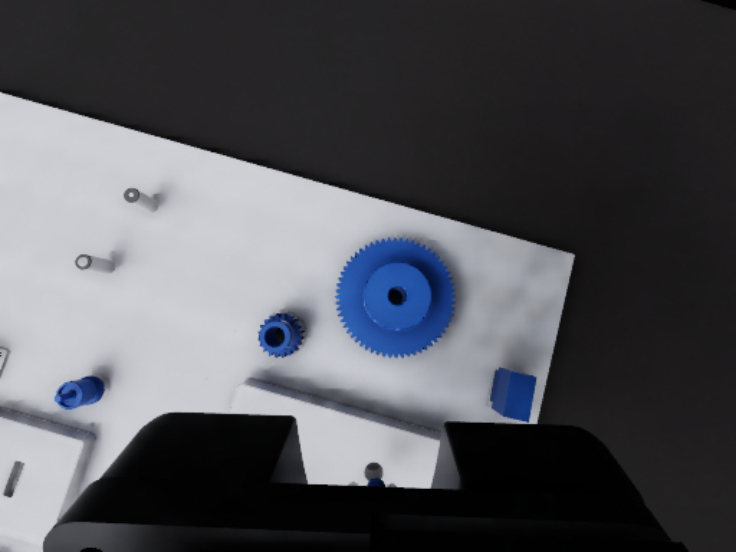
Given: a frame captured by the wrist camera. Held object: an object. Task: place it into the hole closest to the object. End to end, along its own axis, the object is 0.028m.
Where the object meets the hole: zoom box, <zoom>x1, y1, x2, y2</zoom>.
<zoom>280, 390, 430, 540</zoom>
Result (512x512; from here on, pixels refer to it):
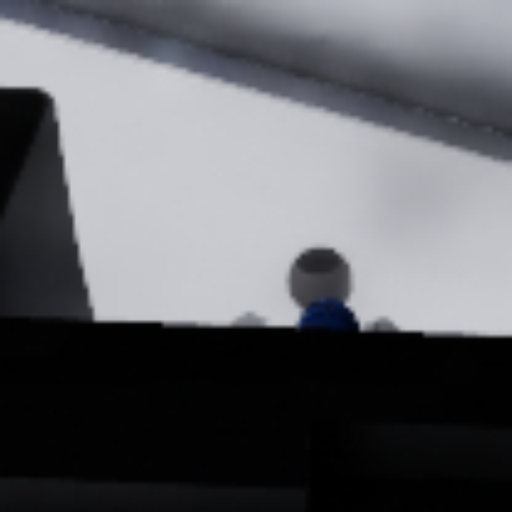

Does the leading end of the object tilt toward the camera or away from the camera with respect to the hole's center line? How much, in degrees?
Hard to tell from this view: probably between 16 degrees toward and 34 degrees away. I'd look again from closer, or from another side.

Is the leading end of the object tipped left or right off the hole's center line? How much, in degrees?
Can't tell exactly from this view: probably between 24 degrees left and 26 degrees right. A closer look or another angle would help.

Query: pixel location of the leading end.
(328, 331)

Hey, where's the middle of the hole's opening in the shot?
(320, 281)

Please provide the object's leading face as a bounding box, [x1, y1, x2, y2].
[296, 297, 360, 366]

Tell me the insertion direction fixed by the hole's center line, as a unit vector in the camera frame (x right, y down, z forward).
[-0.02, 0.11, 0.99]

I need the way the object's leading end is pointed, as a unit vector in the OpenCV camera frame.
[0.08, 0.24, 0.97]

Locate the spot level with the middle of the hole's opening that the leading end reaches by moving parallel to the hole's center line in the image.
(323, 281)
